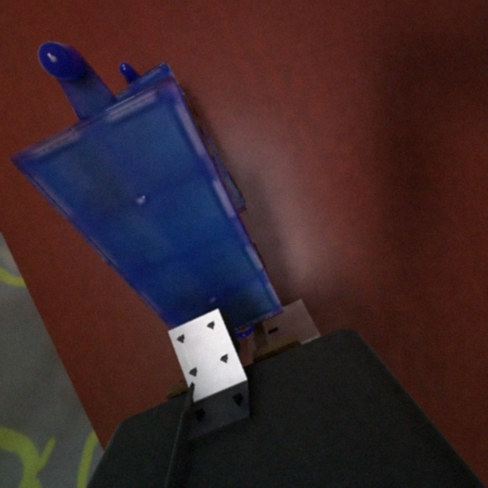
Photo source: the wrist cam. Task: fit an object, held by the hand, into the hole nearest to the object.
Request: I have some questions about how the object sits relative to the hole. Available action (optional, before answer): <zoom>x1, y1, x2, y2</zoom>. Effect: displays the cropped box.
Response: <zoom>150, 260, 320, 430</zoom>
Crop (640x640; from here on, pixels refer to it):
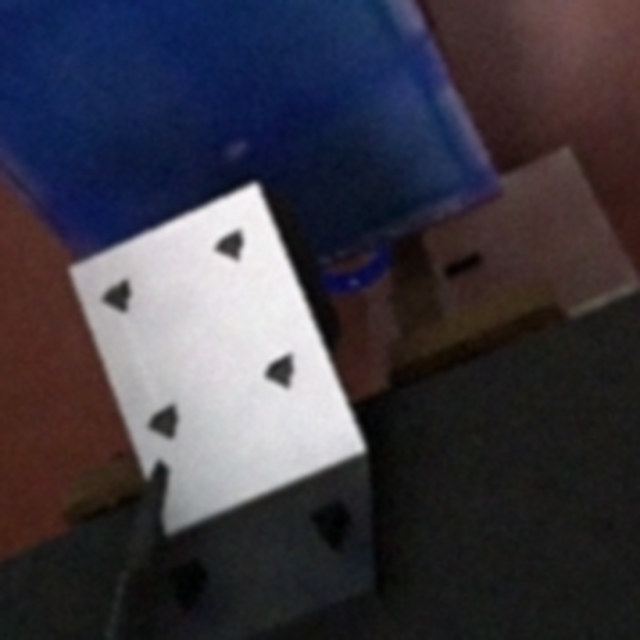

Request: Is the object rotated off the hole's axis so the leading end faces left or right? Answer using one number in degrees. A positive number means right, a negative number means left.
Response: 0

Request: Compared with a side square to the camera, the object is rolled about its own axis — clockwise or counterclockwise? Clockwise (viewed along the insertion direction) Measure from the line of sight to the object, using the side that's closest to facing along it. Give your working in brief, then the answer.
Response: Across its leading end, its midline runs from (339, 294) to (385, 275)
Square to the camera, that would run from (342, 300) to (382, 269)
So it's rolled about 19° clockwise
=> clockwise

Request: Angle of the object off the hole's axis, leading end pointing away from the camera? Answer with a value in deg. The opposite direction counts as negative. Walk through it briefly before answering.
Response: If it were straight, the object would be seen about 54° from end-on
It's seen about 39° from end-on
Its rear end leans 54 - 39 = 15° closer to the camera, so its leading end points farther from the camera
=> 15

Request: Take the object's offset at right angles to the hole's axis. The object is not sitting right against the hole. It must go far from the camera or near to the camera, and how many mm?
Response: Far from the camera, by 9.8 mm.

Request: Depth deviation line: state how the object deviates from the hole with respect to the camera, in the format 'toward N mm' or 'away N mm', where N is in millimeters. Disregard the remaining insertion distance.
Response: toward 9.8 mm
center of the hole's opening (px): (436, 277)
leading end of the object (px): (362, 285)
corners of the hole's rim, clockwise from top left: (394, 290), (476, 253), (479, 264), (395, 302)
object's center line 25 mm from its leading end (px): (316, 216)
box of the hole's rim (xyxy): [394, 253, 479, 302]
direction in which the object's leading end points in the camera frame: [0.37, 0.75, 0.55]
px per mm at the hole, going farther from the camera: 2.8
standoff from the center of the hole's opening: 17.2 mm
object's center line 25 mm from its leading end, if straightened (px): (305, 198)
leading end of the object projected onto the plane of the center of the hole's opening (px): (398, 340)
